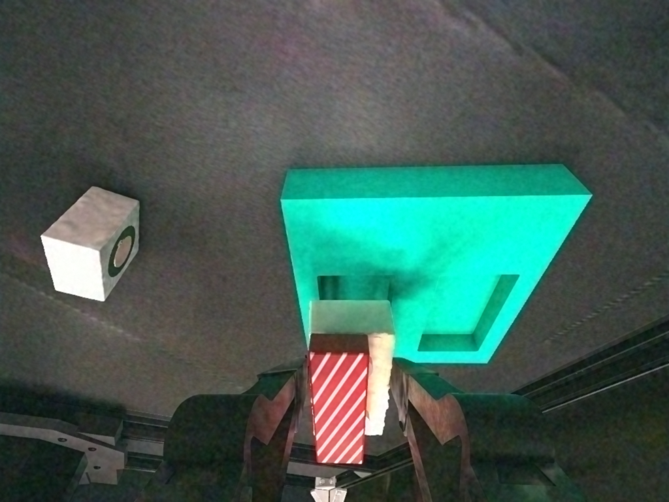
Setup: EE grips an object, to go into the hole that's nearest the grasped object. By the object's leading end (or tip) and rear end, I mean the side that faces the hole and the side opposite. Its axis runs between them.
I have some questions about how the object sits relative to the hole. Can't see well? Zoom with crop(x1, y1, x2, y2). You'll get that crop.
crop(240, 180, 490, 430)
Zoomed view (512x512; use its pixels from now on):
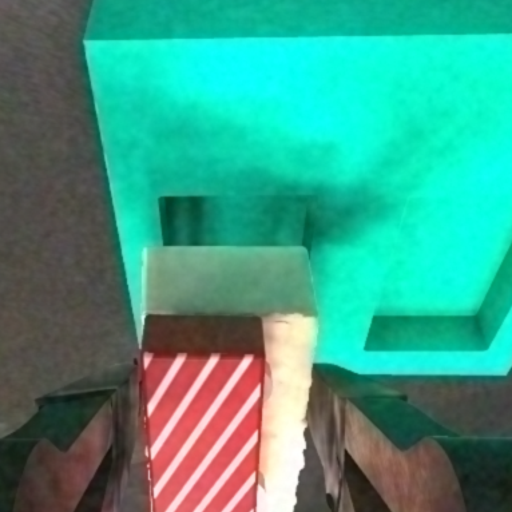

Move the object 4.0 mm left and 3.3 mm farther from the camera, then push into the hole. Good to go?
No. That move goes the wrong way. Tilt the object's rear end 13 degrees farther from the camera, pivoting on its leading end. Move the object 4.0 mm right and 3.3 mm farther from the camera. Then push it straight in.

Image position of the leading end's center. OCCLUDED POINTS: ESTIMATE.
(222, 355)

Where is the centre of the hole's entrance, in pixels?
(236, 284)

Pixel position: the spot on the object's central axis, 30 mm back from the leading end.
(223, 469)

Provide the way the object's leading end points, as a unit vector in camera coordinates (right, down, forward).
[0.03, -0.51, 0.86]

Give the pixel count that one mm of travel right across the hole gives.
3.6

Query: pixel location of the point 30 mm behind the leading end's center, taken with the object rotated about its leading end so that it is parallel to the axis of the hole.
(223, 485)

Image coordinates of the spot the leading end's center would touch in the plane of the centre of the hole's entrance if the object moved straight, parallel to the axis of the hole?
(221, 277)
